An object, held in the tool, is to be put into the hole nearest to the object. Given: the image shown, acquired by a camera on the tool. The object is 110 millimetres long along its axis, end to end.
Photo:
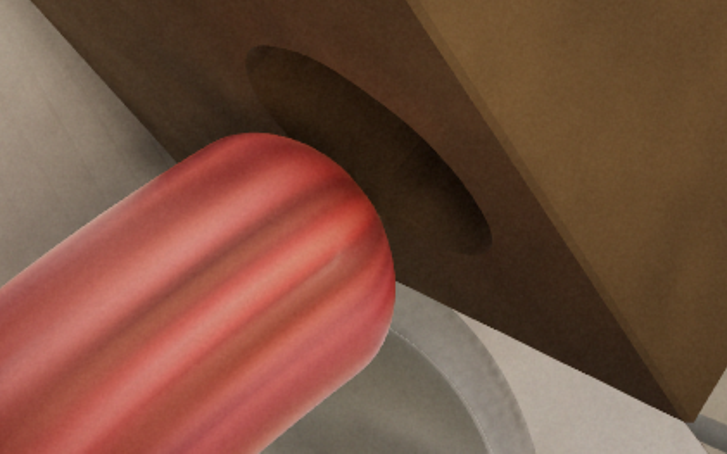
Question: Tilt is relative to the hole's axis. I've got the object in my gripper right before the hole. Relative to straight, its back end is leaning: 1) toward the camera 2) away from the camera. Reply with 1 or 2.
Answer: 1
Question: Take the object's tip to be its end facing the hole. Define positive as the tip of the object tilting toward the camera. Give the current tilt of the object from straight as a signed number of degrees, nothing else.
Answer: -3
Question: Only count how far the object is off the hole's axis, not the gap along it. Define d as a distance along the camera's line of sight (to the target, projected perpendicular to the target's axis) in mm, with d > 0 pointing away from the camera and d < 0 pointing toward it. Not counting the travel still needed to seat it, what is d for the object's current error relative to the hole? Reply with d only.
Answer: 1.6
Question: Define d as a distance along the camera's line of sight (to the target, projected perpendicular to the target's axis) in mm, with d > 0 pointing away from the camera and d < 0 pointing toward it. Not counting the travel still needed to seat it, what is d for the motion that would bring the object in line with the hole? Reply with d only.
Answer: -1.6
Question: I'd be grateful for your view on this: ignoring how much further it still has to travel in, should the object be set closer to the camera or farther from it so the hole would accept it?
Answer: closer
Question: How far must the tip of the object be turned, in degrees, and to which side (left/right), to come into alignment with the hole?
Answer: 4 degrees, left
